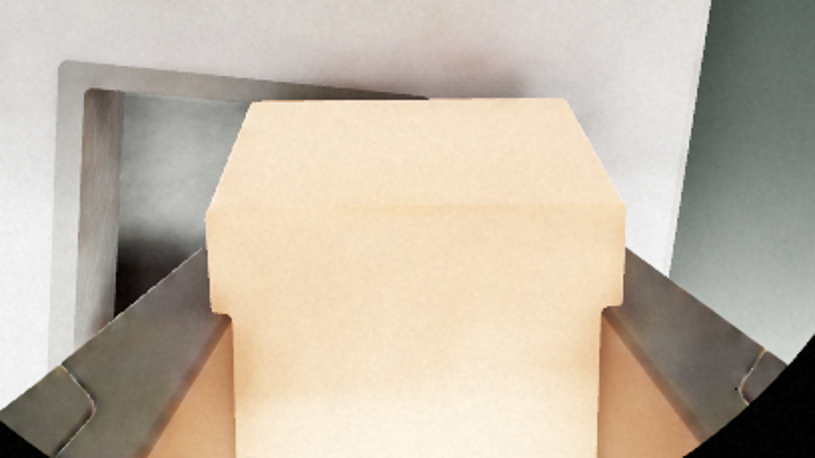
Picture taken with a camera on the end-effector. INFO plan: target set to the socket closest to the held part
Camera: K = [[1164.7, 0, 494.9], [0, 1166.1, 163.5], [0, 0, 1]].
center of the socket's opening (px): [236, 253]
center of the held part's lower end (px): [412, 244]
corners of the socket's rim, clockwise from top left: [84, 87], [405, 119], [376, 407], [71, 385]
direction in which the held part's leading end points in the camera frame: [-0.09, -0.31, 0.95]
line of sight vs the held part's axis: 22.1 deg
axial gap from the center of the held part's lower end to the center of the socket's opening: 2.4 mm
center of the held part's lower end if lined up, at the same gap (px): [233, 260]
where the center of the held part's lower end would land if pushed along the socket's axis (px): [412, 238]
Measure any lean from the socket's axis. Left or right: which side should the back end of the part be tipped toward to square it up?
Left
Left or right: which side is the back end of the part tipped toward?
Right
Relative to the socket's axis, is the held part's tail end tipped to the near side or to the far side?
far side
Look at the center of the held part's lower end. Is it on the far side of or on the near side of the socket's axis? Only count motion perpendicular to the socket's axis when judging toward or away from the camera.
near side
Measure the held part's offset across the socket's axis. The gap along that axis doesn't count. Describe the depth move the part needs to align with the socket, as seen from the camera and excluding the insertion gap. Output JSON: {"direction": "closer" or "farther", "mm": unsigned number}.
{"direction": "farther", "mm": 5.9}
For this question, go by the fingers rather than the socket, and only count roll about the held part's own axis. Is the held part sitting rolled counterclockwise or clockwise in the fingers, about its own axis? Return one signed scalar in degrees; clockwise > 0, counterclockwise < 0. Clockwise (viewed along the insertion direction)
-0.6
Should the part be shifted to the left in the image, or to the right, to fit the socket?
It should be shifted to the left.
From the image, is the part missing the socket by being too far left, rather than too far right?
No
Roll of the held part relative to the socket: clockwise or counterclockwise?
counterclockwise
